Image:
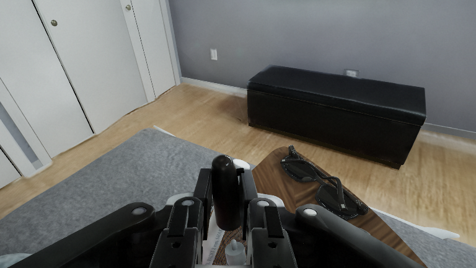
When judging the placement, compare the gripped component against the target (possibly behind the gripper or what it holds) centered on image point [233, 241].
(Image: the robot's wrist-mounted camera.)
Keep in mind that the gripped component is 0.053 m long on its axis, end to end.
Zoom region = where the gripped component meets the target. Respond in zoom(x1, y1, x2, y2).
zoom(190, 168, 290, 268)
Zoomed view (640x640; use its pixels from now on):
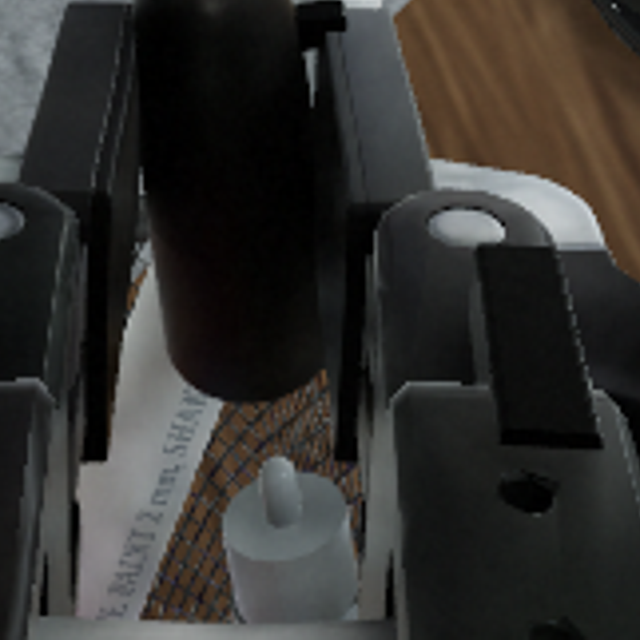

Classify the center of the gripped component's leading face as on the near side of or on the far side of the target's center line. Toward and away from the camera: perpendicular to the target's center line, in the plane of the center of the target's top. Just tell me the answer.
Far side

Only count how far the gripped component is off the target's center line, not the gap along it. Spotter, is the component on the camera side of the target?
No

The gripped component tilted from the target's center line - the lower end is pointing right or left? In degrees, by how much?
Left, 1 degree

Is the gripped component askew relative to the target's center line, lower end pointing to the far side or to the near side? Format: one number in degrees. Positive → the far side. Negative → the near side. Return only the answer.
0
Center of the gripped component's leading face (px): x=253, y=326
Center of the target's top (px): x=275, y=467
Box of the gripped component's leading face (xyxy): [164, 255, 341, 405]
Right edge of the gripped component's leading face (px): x=340, y=310
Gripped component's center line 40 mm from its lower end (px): x=216, y=46
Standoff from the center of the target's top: 2.22 cm
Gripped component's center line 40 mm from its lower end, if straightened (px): x=206, y=49
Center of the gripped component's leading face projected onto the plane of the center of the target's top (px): x=273, y=450
